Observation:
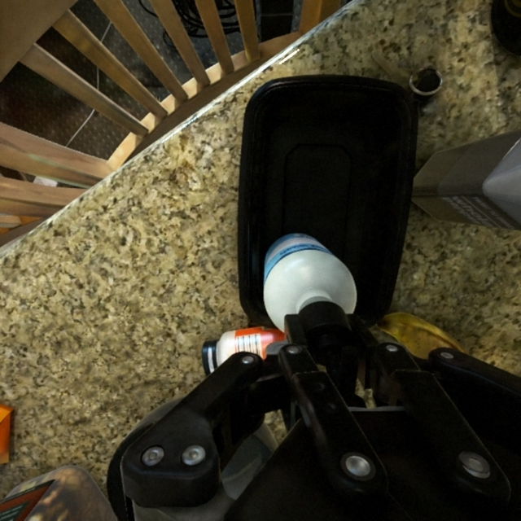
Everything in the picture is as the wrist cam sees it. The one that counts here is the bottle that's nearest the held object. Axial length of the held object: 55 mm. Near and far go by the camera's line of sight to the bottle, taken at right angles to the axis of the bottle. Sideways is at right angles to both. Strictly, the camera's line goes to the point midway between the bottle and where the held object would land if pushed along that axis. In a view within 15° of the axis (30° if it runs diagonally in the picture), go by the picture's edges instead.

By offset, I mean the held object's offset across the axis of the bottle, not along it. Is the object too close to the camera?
Yes.
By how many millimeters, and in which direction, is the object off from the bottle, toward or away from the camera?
3.9 mm toward the camera
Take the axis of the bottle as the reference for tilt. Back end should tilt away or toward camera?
toward
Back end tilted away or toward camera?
away
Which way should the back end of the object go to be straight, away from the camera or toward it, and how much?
Toward the camera, 16 degrees.
